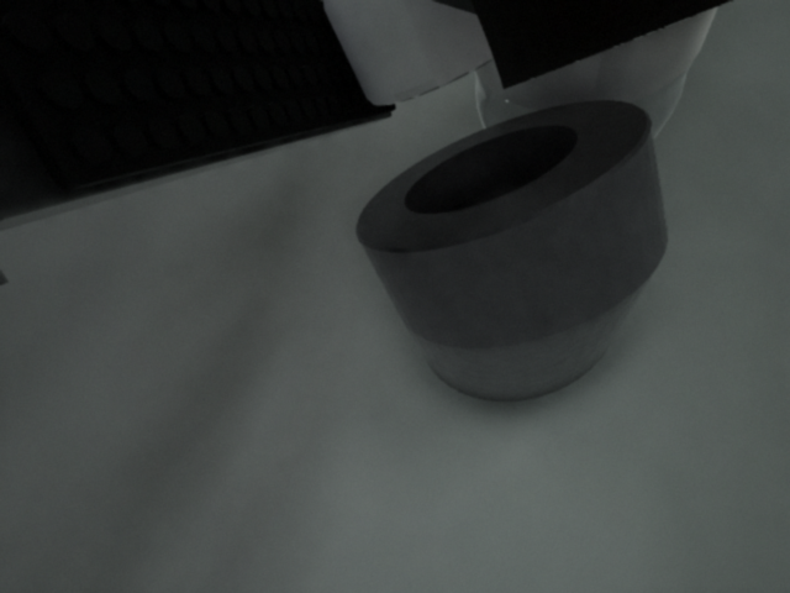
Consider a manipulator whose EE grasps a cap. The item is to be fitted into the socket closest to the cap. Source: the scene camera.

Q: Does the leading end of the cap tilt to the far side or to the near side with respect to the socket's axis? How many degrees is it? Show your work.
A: If it were straight, the cap would be seen about 84° from end-on
It's seen about 81° from end-on
Its rear end leans 84 - 81 = 3° to the near side, so its leading end points to the far side
Final answer: 3 degrees to the far side
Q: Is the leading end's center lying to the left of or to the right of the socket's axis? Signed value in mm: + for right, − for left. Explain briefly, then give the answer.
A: Leading end at (453, 64), socket at (484, 167)
Gap along the axis ≈ 20.9 mm
Pushed straight in, it lands at (489, 169)
Its miss has a component of 3.5 px right
Scale that way ≈ 5.08 px/mm
Offset = 3.5 / 5.08 = 0.7 mm
Final answer: 0.7
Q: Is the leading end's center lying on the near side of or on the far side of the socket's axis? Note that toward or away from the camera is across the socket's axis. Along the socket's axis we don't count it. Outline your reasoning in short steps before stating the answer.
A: Leading end at (453, 64), socket at (484, 167)
Gap along the axis ≈ 20.9 mm
Pushed straight in, it lands at (489, 169)
Its miss has a component of 4.4 px to the near side
Scale that way ≈ 1.56 px/mm
Offset = 4.4 / 1.56 = 2.8 mm
Final answer: near side
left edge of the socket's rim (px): (404, 200)
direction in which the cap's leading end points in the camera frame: [0.43, 0.75, 0.51]
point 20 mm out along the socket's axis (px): (450, 69)
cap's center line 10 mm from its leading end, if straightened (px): (432, 3)
